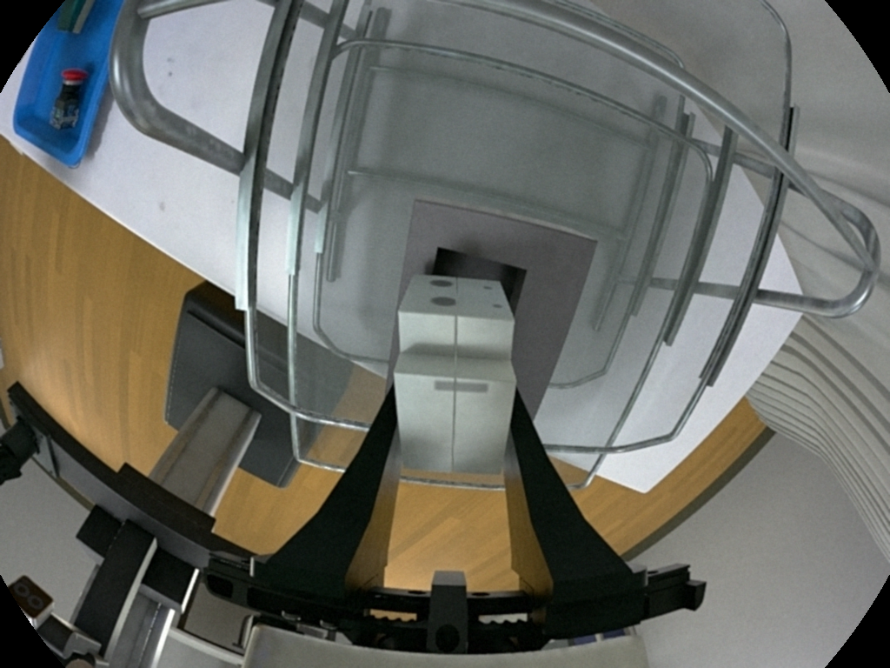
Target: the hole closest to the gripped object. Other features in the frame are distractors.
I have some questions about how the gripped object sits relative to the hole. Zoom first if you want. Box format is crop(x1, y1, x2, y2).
crop(210, 160, 580, 530)
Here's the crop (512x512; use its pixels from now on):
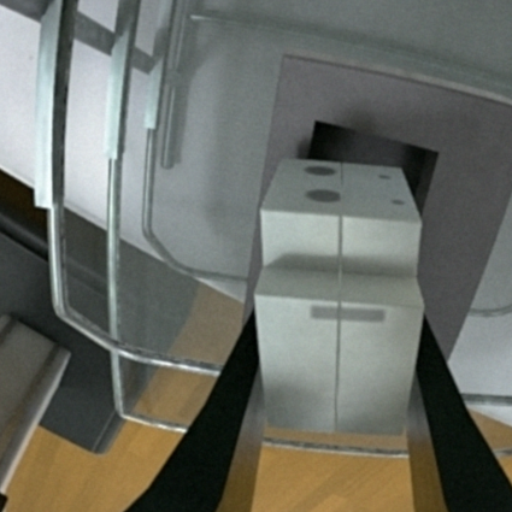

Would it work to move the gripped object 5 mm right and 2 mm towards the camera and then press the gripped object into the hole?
Not yet. Tilt the gripped object's back end 5.0 deg right and 2.9 deg towards the camera, pivoting on its leading end. Twist it 10.6 deg clockwise, as seen from its back end. Then make that move, and push it straight in.

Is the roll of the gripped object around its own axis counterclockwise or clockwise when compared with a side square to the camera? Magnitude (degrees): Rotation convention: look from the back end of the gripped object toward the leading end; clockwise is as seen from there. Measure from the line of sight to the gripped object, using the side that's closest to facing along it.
0.6 deg clockwise
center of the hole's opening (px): [352, 248]
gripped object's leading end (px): [338, 266]
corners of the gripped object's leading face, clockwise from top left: [281, 159], [401, 161], [383, 350], [289, 348]
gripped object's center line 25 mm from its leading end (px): [338, 319]
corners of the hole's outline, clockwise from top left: [314, 119], [441, 144], [380, 348], [275, 335]
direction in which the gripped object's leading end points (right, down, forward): [0.03, -0.50, 0.87]
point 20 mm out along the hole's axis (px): [359, 281]
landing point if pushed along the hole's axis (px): [337, 256]
